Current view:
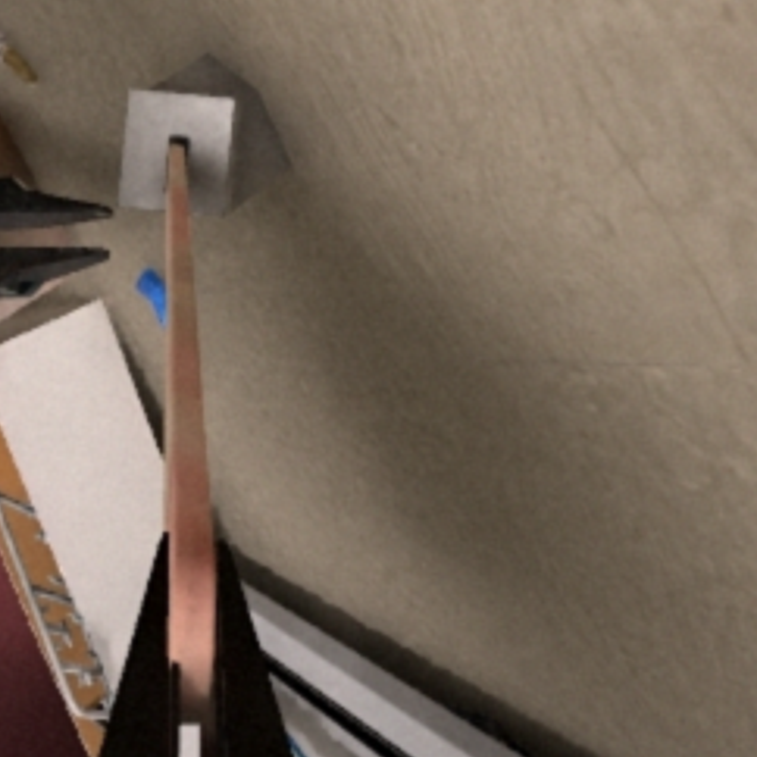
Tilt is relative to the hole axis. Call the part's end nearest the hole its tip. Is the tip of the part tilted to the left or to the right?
The tip is tilted to the left.

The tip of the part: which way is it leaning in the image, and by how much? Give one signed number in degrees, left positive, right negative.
8°

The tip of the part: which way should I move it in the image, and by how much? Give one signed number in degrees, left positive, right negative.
-8°

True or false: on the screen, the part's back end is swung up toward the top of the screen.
False

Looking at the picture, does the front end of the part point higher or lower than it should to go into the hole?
higher
